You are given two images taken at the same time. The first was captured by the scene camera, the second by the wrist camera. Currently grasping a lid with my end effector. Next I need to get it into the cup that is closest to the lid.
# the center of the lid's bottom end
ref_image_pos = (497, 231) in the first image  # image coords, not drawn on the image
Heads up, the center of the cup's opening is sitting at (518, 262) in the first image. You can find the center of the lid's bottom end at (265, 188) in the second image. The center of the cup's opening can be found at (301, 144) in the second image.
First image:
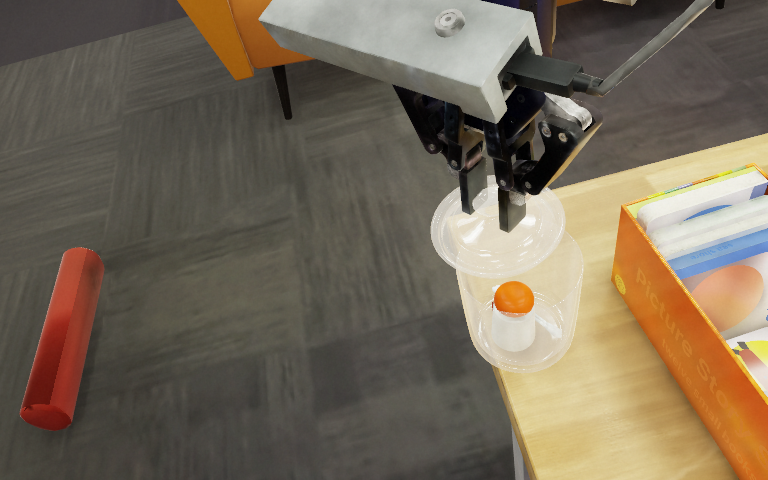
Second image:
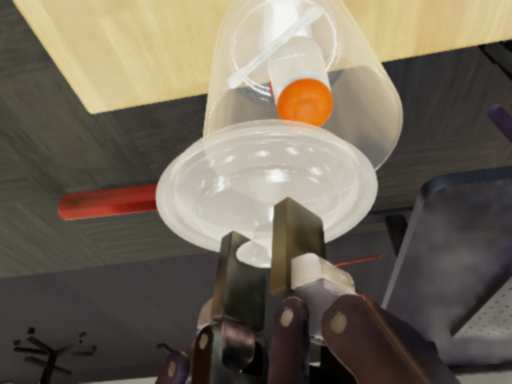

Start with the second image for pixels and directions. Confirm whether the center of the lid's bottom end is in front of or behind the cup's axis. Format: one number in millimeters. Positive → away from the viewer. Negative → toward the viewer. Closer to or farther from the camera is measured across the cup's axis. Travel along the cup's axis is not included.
8.9
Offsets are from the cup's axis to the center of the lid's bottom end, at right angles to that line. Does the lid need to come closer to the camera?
Yes.
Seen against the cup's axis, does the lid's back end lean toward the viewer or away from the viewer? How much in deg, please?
away, 3.6°
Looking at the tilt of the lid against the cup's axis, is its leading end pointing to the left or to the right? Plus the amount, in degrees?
right, 0.2°
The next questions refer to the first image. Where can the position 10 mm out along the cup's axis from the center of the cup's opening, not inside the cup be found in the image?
(518, 253)
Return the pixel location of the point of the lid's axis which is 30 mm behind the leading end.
(493, 203)
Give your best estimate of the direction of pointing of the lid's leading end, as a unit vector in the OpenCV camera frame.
[0.24, 0.63, 0.74]
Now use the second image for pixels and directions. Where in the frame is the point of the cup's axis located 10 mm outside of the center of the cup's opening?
(304, 159)
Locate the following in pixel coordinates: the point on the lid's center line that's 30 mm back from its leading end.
(270, 248)
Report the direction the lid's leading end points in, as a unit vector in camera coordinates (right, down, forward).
[-0.05, -0.81, 0.58]
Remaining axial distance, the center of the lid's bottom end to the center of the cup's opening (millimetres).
15.8 mm
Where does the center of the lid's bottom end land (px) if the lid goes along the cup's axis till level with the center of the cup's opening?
(263, 163)
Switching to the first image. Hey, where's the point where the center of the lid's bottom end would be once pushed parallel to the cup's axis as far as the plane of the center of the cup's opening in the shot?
(498, 245)
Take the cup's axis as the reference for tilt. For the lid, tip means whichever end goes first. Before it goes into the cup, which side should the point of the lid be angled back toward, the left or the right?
It should be angled back toward the left.
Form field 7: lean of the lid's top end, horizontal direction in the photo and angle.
Left, 3.6°
